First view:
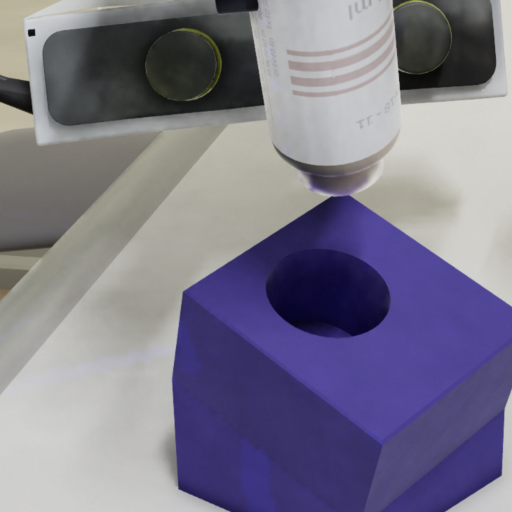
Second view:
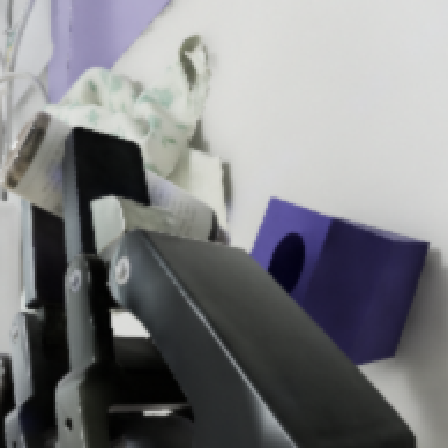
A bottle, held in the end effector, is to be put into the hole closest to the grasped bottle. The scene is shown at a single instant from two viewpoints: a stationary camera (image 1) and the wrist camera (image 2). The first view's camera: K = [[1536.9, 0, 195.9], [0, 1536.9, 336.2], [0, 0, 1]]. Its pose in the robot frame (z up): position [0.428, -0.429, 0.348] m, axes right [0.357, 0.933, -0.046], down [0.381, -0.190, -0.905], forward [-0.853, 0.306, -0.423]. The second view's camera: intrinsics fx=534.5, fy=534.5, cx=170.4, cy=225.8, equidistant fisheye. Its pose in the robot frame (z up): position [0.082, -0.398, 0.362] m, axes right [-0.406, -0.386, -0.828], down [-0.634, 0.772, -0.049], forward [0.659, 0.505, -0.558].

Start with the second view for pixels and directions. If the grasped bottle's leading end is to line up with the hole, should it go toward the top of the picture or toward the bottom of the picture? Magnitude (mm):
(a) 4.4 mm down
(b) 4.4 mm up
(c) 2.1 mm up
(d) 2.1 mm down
c

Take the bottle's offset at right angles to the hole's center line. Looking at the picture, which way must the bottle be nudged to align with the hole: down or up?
Up

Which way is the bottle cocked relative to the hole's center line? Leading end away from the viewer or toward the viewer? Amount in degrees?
11° away

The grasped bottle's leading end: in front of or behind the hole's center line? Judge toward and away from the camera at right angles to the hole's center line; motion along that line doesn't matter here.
in front

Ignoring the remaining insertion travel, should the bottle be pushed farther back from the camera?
Yes.
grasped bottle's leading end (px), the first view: (340, 167)
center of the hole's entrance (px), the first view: (328, 292)
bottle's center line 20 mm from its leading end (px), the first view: (329, 81)
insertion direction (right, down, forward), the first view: [-0.10, 0.69, 0.72]
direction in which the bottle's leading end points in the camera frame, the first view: [0.16, 0.67, 0.72]
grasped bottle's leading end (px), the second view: (213, 251)
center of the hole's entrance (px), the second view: (284, 266)
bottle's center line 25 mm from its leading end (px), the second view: (150, 217)
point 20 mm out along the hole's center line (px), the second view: (234, 250)
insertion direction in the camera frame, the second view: [0.92, 0.29, 0.26]
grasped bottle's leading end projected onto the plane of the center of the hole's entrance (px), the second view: (288, 273)
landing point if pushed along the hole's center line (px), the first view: (317, 277)

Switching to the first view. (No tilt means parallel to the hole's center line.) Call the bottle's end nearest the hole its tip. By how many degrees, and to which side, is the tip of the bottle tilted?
14° to the right

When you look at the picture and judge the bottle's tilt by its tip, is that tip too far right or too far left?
The tip is too far right.
